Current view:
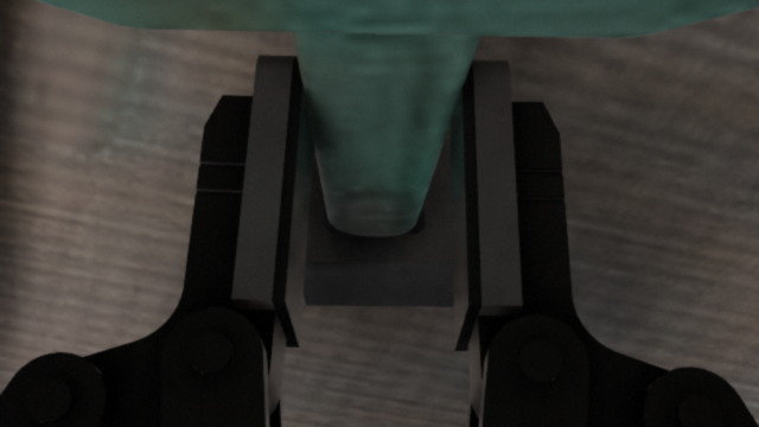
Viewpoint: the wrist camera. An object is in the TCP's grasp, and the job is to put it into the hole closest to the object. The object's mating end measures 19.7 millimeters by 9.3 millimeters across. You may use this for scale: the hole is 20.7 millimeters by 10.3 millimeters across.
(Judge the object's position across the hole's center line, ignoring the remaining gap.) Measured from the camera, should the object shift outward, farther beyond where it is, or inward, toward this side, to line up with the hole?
Outward
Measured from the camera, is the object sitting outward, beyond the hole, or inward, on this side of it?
Inward
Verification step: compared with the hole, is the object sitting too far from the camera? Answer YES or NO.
NO
